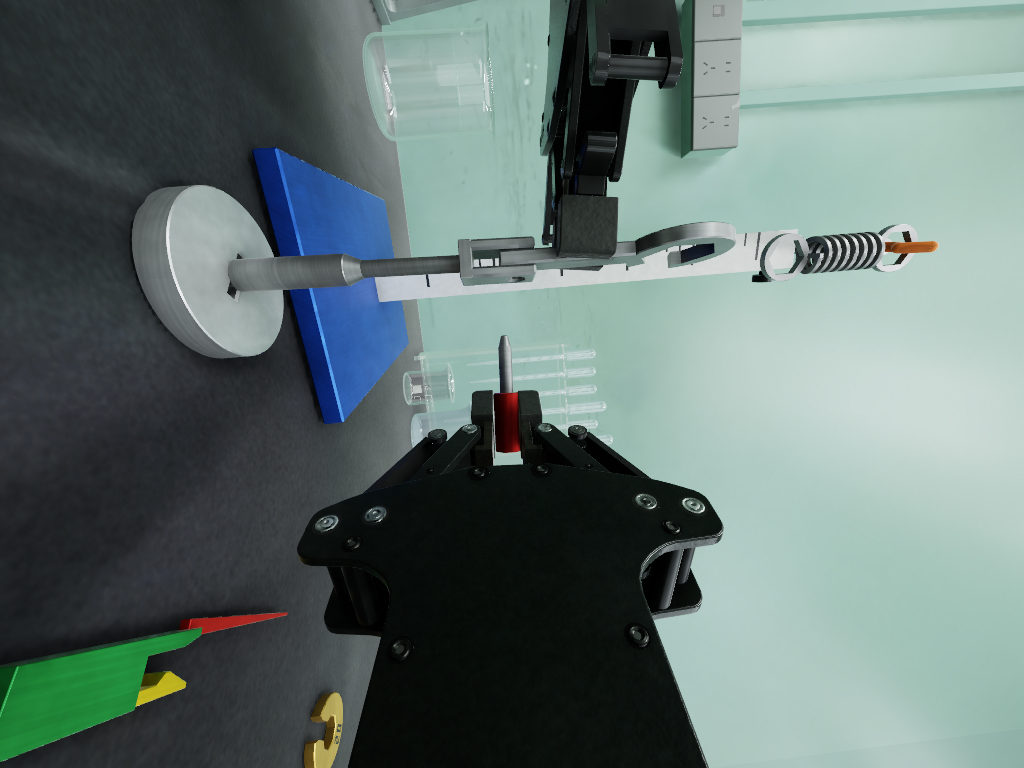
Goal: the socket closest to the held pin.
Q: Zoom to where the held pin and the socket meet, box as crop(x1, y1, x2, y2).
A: crop(430, 250, 600, 420)
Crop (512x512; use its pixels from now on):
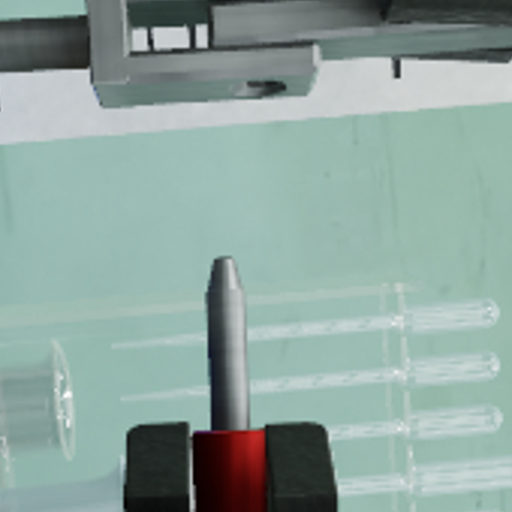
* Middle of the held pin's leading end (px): [223, 257]
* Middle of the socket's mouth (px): [258, 87]
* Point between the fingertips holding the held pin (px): [228, 480]
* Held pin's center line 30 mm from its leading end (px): [233, 495]
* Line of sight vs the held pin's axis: 83 deg
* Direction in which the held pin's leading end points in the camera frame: [-0.04, -1.00, 0.00]
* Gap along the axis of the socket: 18.5 mm
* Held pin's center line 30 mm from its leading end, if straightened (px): [238, 495]
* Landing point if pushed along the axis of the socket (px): [214, 110]
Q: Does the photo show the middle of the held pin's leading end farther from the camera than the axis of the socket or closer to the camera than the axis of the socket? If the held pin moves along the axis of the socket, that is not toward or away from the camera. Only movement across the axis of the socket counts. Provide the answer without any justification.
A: Farther
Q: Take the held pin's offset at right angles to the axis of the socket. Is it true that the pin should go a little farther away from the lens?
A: No
